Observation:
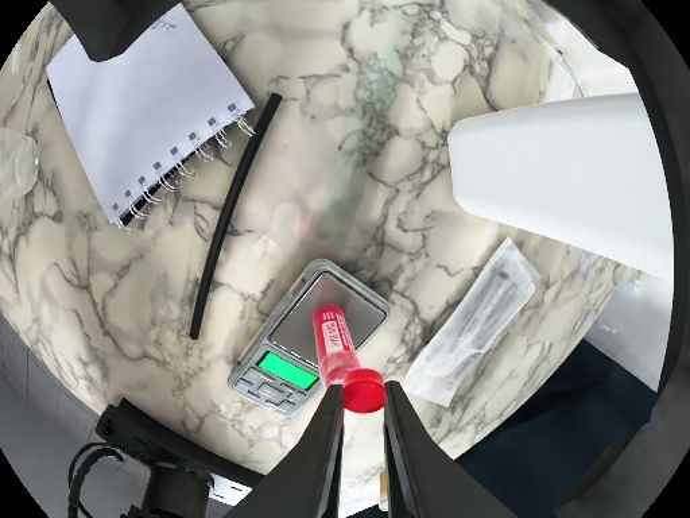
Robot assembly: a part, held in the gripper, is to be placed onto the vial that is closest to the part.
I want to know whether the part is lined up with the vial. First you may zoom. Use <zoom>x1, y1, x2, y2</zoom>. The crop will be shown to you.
<zoom>280, 290, 420, 430</zoom>
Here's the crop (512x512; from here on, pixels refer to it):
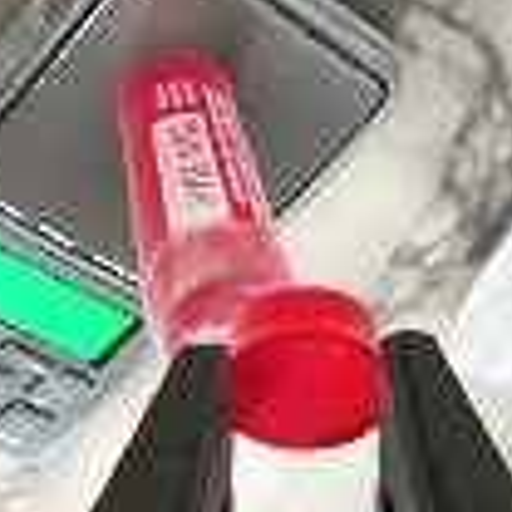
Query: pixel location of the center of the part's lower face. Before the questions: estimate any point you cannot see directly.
(304, 339)
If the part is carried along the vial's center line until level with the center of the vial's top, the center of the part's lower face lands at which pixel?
(297, 316)
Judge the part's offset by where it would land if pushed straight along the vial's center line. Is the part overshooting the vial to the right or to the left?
right
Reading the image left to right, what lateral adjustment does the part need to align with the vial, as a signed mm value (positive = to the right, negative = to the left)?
-8 mm
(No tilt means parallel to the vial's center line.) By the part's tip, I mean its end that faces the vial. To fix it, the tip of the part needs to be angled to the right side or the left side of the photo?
It needs to be angled to the left side.
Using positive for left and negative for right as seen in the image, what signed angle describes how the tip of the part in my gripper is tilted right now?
-12°
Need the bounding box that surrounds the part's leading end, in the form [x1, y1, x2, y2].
[229, 283, 379, 388]
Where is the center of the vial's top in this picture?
(236, 363)
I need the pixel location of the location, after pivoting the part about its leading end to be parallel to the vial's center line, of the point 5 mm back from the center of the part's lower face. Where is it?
(315, 370)
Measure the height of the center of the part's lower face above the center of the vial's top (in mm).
4
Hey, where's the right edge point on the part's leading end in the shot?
(379, 327)
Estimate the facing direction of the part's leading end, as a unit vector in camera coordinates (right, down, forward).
[0.05, -0.31, 0.95]
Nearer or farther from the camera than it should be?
nearer
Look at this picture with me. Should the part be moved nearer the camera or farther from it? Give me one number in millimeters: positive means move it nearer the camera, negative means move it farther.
-5 mm
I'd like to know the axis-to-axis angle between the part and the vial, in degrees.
12
